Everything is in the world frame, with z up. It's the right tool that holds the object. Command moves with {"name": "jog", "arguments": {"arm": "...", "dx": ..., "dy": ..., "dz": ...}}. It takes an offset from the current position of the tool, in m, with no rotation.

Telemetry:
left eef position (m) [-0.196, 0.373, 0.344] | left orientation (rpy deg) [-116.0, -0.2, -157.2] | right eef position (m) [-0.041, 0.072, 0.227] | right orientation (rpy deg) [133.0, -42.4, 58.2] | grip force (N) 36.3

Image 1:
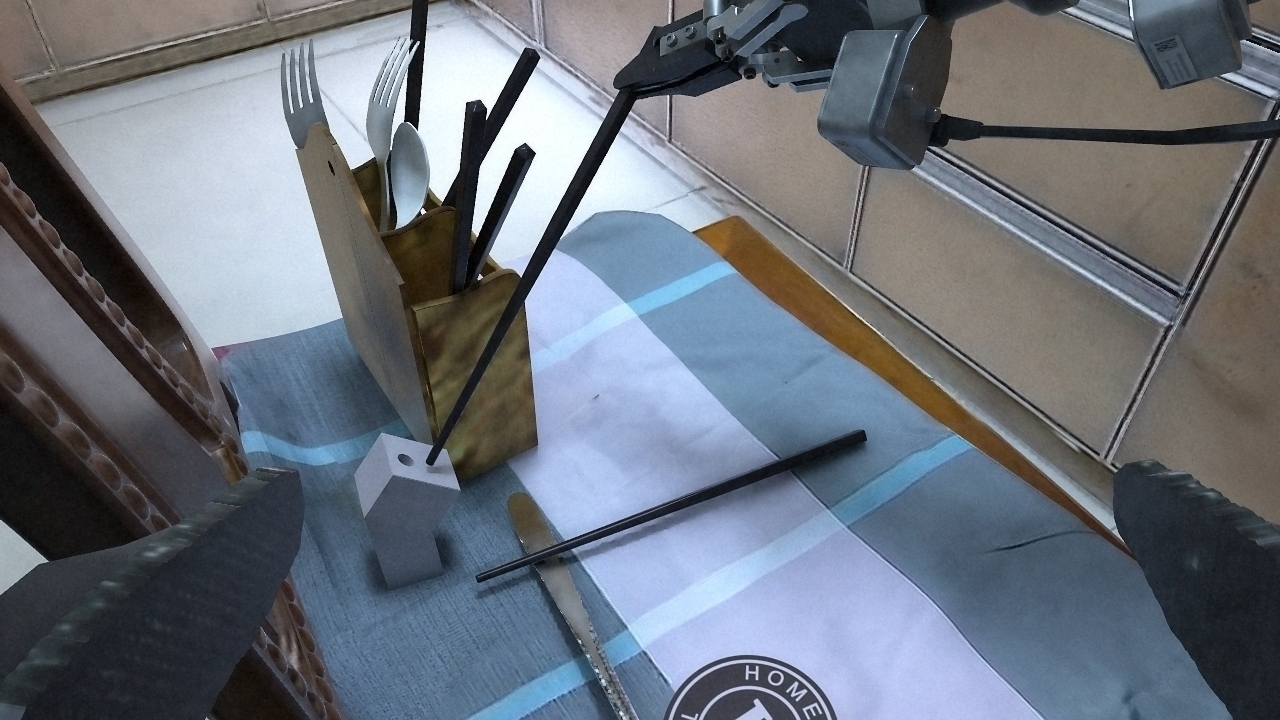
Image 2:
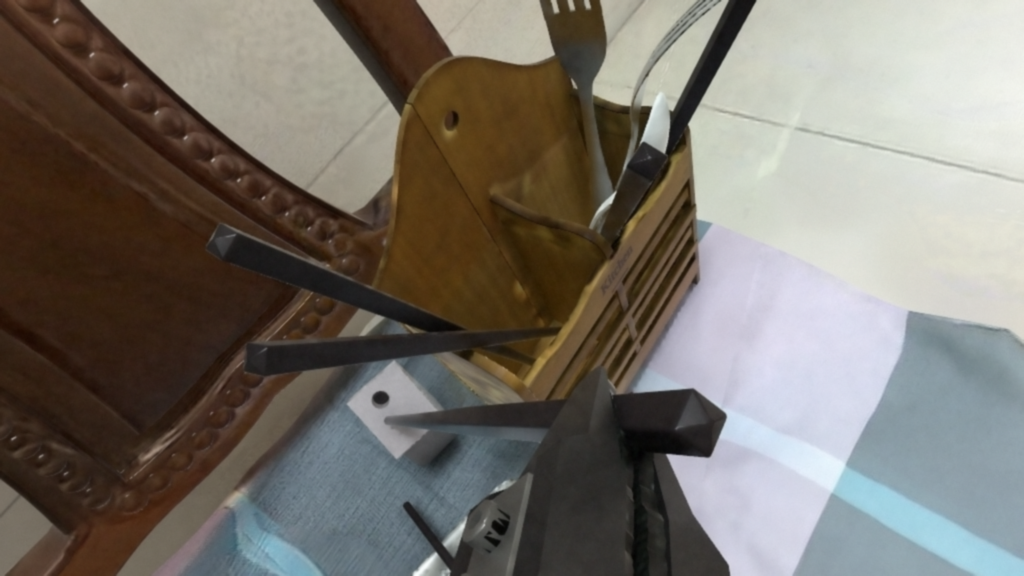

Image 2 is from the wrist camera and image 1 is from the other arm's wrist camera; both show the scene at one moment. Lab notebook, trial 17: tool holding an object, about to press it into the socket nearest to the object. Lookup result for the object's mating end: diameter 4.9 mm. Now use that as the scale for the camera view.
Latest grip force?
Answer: 36.3 N
